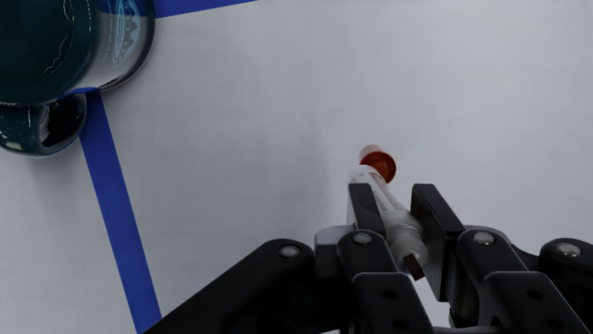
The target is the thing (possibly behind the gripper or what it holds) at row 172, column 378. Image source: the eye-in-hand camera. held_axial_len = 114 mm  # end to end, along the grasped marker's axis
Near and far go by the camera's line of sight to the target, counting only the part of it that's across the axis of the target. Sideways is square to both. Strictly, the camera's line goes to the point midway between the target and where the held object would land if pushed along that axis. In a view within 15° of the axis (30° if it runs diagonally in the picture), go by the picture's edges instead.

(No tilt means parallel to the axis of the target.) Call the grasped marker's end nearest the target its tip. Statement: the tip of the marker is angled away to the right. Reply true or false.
false
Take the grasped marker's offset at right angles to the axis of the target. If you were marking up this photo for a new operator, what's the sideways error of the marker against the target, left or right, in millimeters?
Left, 9 mm
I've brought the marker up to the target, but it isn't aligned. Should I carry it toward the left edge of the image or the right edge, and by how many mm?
The right edge, 9 mm
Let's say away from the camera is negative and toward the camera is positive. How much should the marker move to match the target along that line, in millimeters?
+1 mm
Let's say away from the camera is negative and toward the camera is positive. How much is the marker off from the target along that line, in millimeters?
-1 mm
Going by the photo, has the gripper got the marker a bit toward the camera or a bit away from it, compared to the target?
A bit away from the camera, 1 mm.
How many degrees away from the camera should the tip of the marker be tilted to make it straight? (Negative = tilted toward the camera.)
-4°
